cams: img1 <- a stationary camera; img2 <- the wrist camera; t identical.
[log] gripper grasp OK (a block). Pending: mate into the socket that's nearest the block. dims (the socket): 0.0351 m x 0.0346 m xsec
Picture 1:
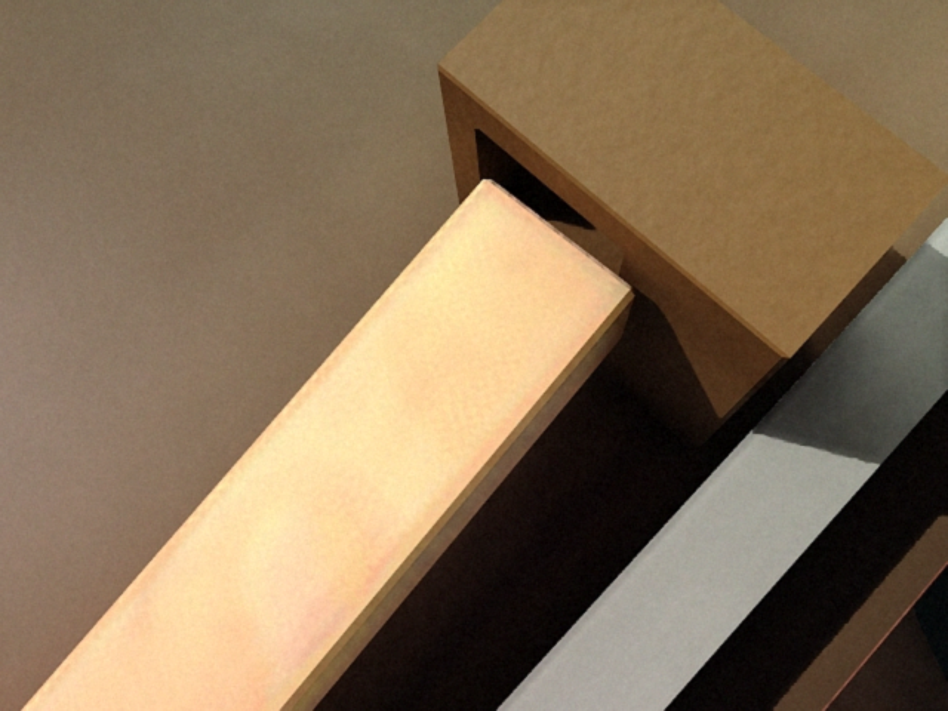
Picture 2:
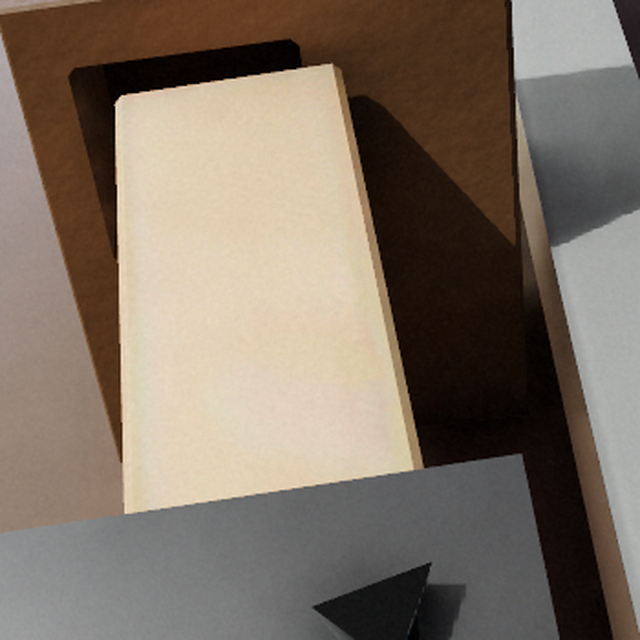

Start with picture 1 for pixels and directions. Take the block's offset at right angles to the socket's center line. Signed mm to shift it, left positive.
6 mm

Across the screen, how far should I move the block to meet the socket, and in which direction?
6 mm to the left

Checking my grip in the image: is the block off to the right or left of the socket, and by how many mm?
Right, 6 mm

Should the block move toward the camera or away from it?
toward

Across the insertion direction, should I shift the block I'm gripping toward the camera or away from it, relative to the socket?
I should shift it toward the camera.

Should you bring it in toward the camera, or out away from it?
In toward the camera

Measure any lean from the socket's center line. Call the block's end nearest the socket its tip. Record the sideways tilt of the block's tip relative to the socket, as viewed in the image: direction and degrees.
Left, 4°

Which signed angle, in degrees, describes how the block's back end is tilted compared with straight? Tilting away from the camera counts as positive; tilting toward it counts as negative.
+2°
